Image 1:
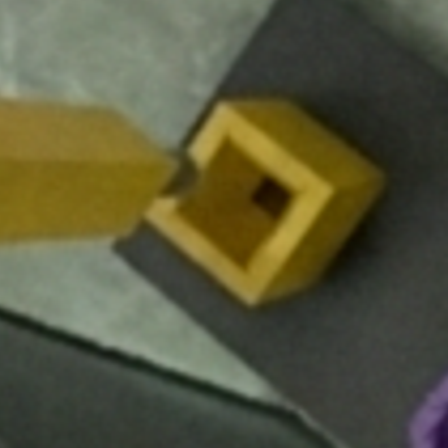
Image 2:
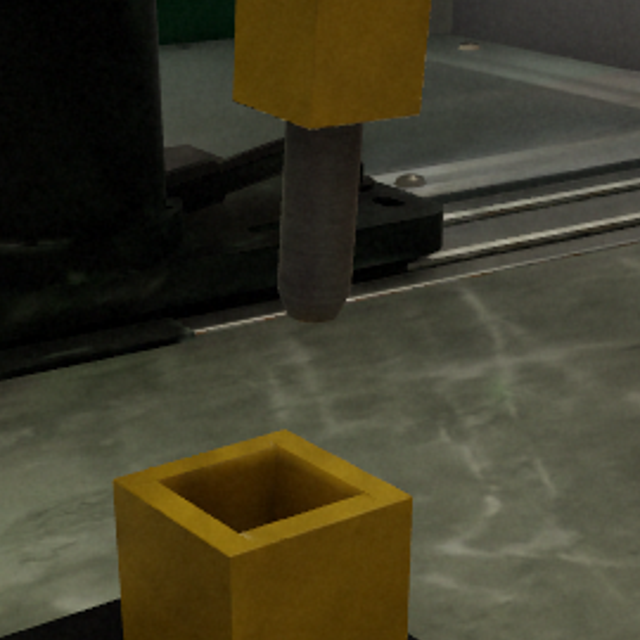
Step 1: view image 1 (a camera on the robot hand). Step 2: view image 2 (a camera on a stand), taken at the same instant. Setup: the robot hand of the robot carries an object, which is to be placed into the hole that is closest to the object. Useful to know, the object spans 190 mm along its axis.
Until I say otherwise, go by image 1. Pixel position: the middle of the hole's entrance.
(236, 203)
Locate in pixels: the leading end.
(184, 173)
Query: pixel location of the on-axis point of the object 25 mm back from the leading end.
(111, 172)
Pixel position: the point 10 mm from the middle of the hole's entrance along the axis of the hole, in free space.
(212, 208)
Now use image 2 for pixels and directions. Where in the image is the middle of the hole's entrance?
(259, 486)
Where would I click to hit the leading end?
(312, 315)
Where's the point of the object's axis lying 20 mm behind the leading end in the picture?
(324, 128)
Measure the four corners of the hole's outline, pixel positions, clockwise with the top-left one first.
(162, 481), (276, 447), (359, 492), (240, 530)
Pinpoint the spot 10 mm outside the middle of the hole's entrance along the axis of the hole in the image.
(258, 407)
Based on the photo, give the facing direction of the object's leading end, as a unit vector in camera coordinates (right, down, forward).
[-0.02, 0.85, 0.53]
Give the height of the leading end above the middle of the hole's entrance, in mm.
22
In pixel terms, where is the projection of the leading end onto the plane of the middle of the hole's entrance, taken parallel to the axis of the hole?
(312, 494)
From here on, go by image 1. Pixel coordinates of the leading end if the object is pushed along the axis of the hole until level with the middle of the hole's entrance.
(237, 166)
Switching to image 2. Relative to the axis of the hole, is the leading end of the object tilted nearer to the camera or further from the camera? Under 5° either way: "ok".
ok
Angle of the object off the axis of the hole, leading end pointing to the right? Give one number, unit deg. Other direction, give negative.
-3
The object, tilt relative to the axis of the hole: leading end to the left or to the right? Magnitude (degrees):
3° left
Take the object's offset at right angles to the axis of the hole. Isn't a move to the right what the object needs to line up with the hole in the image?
No
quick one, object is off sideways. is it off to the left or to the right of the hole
to the right
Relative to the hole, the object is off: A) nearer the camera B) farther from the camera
A
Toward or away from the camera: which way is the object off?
Toward the camera
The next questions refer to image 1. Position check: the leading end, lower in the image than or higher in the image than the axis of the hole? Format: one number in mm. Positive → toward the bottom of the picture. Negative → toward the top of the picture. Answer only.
-7
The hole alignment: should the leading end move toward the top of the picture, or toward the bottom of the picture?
Down
